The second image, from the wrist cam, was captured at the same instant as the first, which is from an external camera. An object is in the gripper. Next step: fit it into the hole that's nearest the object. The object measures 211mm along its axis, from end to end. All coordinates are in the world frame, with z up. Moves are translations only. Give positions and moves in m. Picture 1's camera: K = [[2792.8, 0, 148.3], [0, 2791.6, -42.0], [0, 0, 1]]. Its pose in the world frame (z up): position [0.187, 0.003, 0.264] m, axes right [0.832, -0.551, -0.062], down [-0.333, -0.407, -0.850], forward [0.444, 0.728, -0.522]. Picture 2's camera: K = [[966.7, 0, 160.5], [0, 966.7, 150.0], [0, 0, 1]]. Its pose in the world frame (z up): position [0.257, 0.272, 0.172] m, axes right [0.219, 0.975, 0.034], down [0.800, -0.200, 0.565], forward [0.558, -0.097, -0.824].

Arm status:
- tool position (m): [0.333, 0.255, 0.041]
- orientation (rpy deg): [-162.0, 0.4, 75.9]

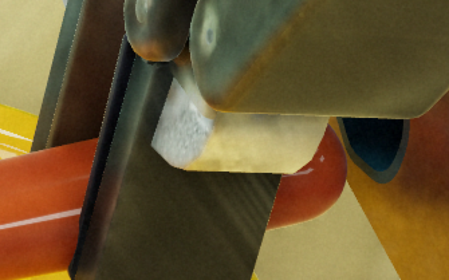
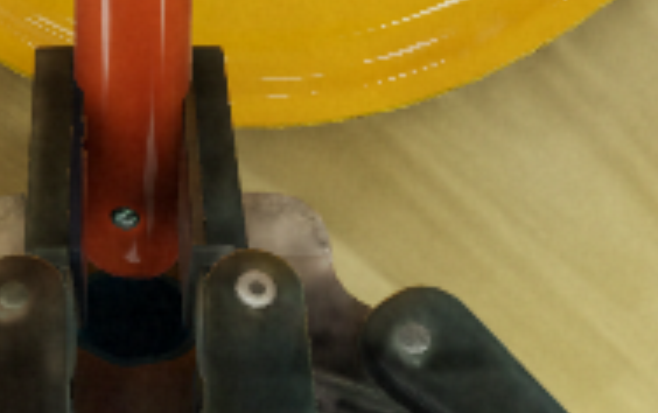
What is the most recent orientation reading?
[-162.0, 0.4, 75.9]
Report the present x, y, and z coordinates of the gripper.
[0.333, 0.255, 0.041]
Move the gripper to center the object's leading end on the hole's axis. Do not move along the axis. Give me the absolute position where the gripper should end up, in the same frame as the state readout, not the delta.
[0.335, 0.255, 0.049]
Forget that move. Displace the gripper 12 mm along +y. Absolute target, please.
[0.333, 0.267, 0.041]
